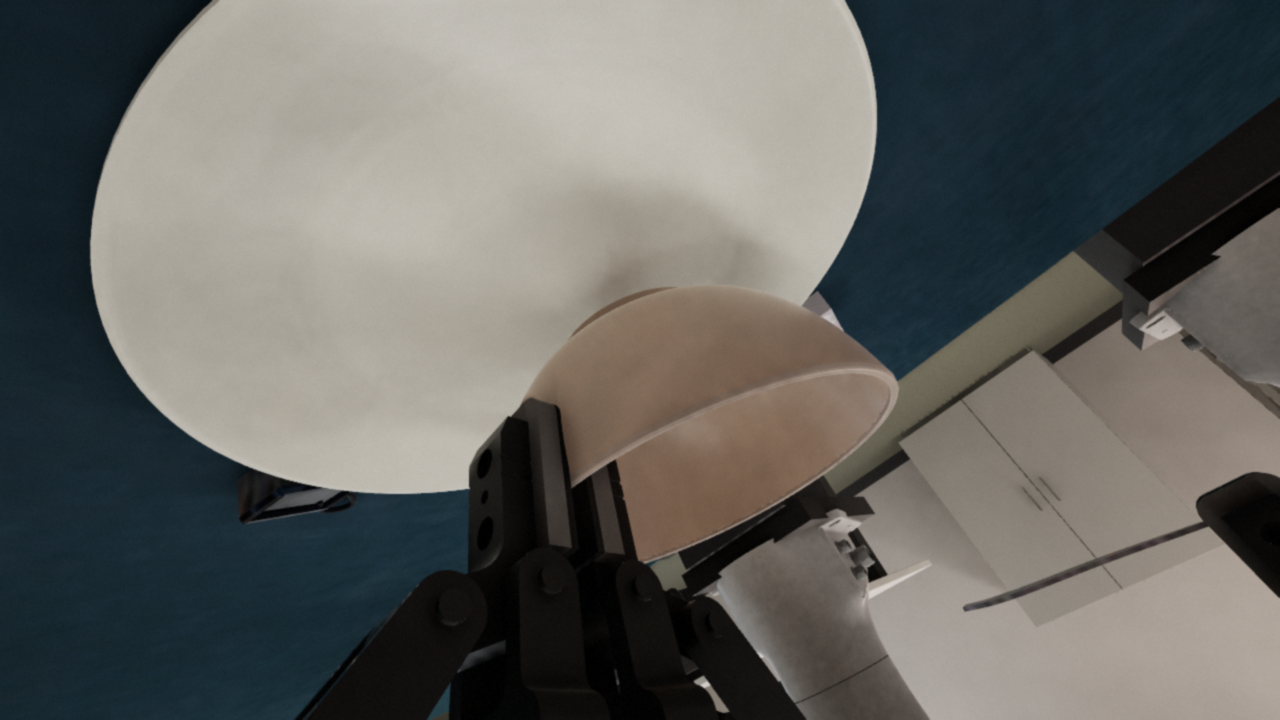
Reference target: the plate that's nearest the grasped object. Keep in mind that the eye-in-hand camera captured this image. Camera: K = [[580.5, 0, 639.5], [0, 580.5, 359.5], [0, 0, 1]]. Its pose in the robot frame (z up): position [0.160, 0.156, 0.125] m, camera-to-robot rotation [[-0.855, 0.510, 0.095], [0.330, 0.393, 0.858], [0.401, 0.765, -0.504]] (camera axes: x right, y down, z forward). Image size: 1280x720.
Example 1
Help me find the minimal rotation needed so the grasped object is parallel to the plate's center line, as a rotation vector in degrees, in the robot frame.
[1, -2, 0]
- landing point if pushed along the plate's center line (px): [632, 334]
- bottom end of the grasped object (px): [636, 342]
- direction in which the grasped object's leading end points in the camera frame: [-0.38, -0.79, 0.49]
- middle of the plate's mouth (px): [566, 310]
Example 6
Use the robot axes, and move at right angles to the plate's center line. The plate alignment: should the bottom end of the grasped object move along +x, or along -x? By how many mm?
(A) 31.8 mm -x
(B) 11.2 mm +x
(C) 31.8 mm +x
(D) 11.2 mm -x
B
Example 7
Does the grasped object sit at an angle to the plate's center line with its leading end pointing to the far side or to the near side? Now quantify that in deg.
near side, 1°
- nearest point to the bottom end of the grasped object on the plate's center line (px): [570, 320]
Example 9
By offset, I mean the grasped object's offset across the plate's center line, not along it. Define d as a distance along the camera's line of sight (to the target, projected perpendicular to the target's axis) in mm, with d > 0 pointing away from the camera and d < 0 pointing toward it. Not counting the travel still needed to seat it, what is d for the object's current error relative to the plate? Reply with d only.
27.8
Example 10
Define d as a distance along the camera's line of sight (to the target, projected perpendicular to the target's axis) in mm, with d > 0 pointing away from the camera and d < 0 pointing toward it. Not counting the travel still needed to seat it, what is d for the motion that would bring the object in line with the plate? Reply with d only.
-27.8
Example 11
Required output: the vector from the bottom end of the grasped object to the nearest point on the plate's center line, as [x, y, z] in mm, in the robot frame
[11.2, -29.8, 0.0]
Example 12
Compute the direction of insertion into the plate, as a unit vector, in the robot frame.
[0.00, 0.00, -1.00]
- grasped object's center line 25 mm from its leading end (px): [666, 404]
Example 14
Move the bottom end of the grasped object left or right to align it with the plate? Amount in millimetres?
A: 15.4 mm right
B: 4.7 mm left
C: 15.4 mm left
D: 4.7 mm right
C
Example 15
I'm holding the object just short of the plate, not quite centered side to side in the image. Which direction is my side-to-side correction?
Leftward.
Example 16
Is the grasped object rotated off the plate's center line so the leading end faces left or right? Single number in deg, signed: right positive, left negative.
+2
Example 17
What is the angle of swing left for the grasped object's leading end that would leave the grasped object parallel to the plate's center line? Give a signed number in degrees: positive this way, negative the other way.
+2
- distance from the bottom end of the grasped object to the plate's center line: 31.8 mm
